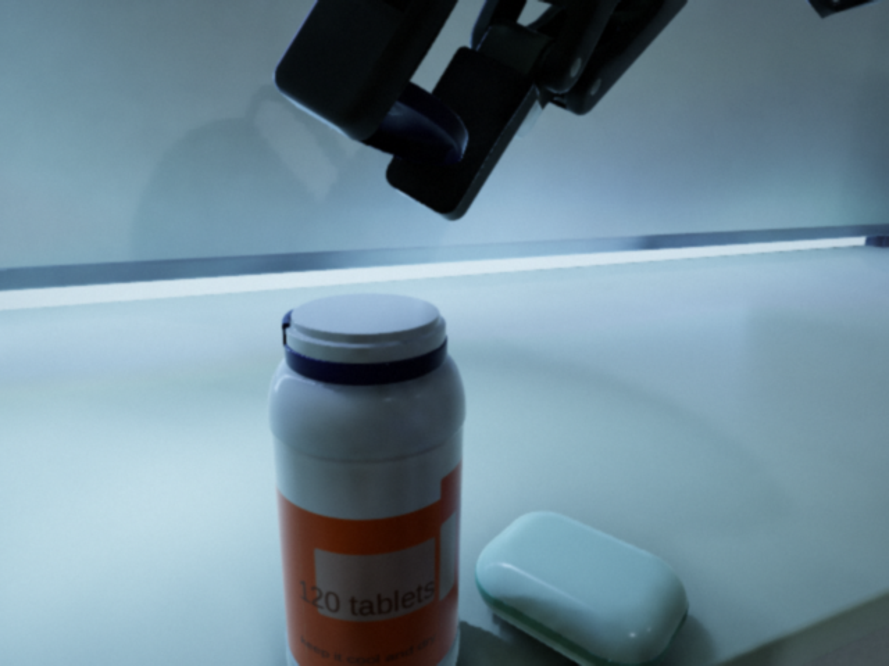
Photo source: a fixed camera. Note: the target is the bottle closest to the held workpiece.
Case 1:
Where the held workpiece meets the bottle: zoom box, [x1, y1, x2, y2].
[120, 80, 540, 500]
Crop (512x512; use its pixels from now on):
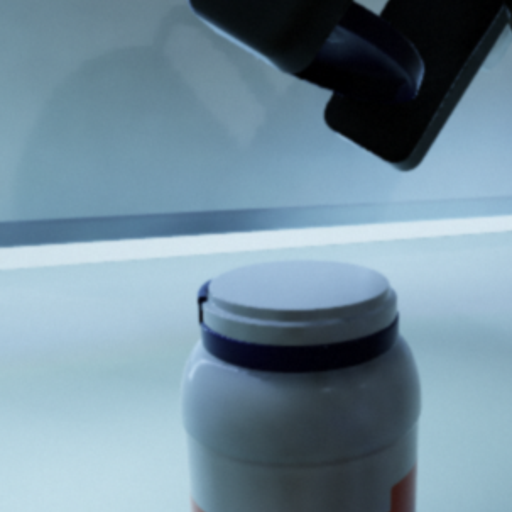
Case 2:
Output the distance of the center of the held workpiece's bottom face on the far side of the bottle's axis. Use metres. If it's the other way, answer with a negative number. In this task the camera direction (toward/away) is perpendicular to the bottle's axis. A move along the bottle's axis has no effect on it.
-0.004
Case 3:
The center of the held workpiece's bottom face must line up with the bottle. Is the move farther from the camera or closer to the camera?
farther
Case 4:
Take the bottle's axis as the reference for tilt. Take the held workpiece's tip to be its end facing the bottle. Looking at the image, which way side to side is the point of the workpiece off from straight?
Left
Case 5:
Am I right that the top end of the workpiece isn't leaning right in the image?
No
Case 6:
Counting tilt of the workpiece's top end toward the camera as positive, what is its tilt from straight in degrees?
-17°
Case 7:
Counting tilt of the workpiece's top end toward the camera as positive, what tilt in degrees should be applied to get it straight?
17°
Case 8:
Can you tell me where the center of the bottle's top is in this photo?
[300, 281]
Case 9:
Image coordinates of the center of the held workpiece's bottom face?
[308, 53]
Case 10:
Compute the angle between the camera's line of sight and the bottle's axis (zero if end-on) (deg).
74
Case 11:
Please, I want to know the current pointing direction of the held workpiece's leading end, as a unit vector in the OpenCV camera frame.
[-0.34, 0.94, -0.02]
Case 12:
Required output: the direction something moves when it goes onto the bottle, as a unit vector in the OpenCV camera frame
[-0.03, 0.95, 0.31]
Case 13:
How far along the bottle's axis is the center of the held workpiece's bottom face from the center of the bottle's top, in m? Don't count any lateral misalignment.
0.042 m
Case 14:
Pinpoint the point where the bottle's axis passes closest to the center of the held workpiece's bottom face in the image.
[296, 53]
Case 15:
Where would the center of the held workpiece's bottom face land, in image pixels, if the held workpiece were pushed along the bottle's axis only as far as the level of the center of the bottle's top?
[311, 286]
